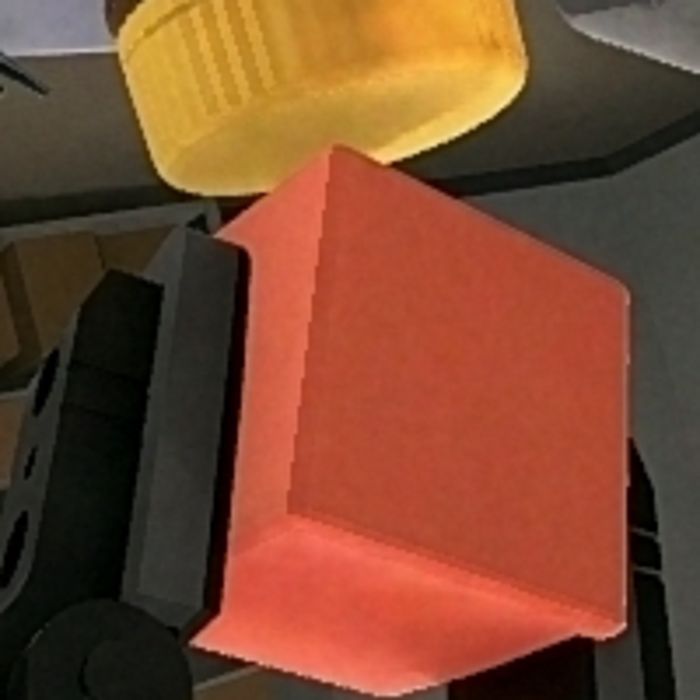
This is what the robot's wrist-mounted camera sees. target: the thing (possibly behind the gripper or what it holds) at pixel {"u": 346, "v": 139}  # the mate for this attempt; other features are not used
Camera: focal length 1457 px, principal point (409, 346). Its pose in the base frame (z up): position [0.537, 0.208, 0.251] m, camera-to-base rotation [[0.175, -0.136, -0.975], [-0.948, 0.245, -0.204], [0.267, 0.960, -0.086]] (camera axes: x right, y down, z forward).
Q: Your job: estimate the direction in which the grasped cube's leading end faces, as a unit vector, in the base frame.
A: [-0.33, -0.38, -0.86]

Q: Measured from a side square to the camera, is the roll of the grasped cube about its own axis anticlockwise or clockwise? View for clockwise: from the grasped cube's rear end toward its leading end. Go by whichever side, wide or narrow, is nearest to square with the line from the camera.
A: Clockwise

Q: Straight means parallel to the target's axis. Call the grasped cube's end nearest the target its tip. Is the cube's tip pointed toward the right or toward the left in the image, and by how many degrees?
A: Toward the right, 18°

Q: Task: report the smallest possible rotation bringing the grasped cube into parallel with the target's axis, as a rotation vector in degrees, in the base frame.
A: [23, -20, 0]

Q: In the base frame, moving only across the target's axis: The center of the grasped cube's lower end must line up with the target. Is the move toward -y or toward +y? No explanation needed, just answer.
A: -y

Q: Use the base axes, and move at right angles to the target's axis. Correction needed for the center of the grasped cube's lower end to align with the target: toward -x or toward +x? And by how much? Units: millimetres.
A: 0.3 mm +x

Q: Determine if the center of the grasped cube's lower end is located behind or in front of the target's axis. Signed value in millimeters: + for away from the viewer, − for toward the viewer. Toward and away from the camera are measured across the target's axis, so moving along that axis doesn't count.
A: +0.2

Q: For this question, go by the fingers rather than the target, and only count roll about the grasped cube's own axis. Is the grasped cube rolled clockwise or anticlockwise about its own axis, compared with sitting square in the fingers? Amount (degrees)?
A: 8° clockwise

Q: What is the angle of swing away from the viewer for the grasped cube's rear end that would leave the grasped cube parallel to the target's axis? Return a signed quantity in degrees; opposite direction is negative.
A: +25

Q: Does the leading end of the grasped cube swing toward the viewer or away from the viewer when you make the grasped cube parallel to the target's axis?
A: Toward

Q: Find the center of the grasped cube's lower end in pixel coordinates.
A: (380, 284)

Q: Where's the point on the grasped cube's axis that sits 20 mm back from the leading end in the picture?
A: (361, 469)

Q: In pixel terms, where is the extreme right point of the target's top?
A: (528, 88)

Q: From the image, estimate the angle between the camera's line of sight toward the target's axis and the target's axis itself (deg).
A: 77

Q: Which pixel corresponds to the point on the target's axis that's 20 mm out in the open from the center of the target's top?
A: (400, 330)

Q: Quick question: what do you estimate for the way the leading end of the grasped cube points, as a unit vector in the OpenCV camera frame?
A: [0.08, -0.88, 0.47]

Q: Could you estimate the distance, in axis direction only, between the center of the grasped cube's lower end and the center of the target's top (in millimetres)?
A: 15.1

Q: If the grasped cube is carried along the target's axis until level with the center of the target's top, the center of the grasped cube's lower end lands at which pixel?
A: (340, 141)

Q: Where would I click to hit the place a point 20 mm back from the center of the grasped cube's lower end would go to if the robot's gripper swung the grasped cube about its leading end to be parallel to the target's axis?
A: (434, 479)
